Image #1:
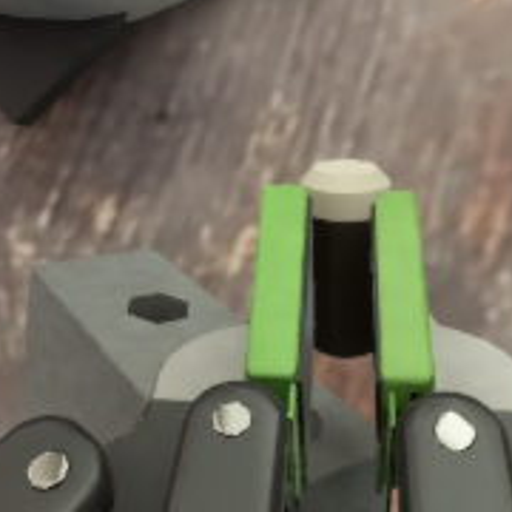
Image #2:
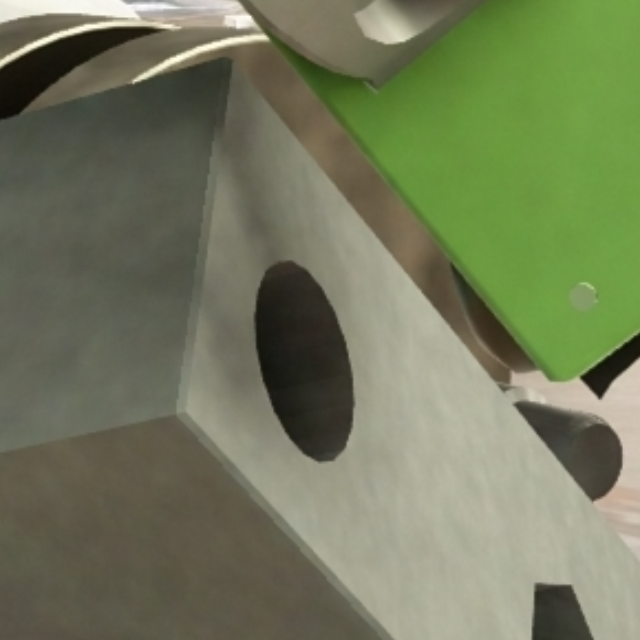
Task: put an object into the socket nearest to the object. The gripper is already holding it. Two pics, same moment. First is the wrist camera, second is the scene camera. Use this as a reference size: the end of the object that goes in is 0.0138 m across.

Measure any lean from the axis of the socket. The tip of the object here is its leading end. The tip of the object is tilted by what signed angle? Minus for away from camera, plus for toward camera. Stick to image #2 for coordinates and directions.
+8.3°
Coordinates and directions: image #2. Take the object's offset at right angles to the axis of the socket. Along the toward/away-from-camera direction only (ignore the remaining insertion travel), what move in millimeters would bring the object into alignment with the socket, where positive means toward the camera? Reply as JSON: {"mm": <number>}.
{"mm": -9.4}
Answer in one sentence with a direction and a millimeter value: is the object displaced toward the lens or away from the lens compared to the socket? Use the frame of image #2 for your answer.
It is displaced 9.4 mm toward the lens.
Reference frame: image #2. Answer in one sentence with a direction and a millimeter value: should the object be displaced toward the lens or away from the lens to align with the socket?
It should be displaced 9.4 mm away from the lens.
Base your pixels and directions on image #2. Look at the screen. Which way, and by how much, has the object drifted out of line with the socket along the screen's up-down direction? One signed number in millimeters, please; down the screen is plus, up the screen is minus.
-2.9 mm
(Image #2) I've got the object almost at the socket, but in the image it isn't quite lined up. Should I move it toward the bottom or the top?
bottom
